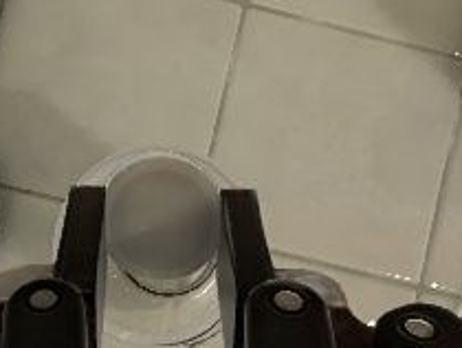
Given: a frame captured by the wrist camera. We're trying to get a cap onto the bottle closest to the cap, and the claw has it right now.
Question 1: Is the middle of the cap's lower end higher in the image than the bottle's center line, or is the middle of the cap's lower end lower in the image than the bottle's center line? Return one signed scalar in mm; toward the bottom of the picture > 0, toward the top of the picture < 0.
-6

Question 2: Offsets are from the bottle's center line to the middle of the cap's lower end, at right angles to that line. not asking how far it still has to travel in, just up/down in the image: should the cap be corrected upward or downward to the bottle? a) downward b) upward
a

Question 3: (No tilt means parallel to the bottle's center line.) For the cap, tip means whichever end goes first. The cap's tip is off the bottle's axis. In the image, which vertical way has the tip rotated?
Up

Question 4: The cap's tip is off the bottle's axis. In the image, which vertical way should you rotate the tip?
Down

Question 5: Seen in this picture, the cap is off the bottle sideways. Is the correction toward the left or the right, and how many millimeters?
Toward the right, 4 mm

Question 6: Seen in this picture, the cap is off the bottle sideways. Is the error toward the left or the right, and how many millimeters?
Toward the left, 4 mm

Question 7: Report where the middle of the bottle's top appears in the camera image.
[169, 243]

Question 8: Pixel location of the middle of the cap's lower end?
[159, 211]

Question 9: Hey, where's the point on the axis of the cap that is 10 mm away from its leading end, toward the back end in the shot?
[161, 218]

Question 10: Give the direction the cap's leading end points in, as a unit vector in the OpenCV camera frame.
[-0.02, -0.15, 0.99]

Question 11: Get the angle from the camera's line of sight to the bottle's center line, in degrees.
4.0°

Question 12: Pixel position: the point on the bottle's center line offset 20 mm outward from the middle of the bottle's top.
[175, 242]

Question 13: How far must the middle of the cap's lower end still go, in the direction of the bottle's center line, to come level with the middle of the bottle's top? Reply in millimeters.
Unclear when looking along the axis: probably 20 to 42 mm. A look from the side would help.

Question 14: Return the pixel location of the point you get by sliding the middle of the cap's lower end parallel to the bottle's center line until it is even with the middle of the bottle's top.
[153, 217]

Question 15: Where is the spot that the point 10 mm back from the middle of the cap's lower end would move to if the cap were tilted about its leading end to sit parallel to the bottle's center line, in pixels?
[162, 208]

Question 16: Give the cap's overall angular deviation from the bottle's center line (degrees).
12.1°

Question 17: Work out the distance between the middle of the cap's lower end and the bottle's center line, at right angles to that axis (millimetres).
7 mm
